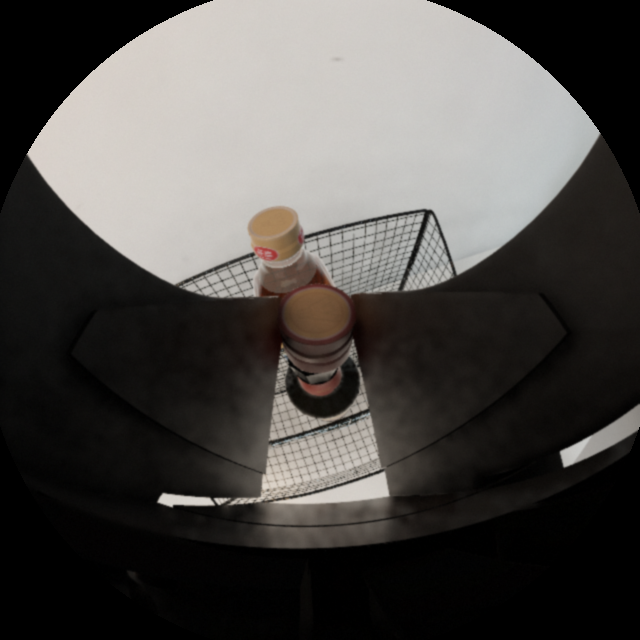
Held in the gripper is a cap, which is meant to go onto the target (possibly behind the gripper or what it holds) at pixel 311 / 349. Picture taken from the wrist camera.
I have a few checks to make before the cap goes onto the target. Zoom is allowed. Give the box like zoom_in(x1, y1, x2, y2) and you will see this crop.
zoom_in(270, 290, 390, 410)
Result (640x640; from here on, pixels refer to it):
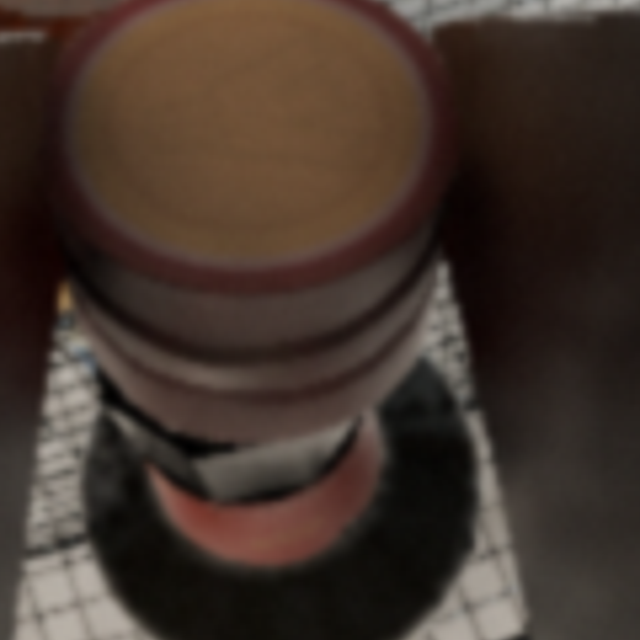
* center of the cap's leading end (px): (255, 290)
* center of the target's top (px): (222, 319)
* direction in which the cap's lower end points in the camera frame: [0.02, 0.62, 0.78]
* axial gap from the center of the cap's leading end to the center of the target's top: 5.3 mm
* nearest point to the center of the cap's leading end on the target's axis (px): (216, 299)
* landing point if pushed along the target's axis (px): (260, 310)
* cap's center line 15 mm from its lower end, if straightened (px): (238, 223)
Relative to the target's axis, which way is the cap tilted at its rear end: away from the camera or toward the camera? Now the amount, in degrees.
11° away
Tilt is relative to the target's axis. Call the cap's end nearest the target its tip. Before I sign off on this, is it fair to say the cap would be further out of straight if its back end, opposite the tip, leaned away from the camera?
Yes
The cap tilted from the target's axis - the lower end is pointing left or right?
left
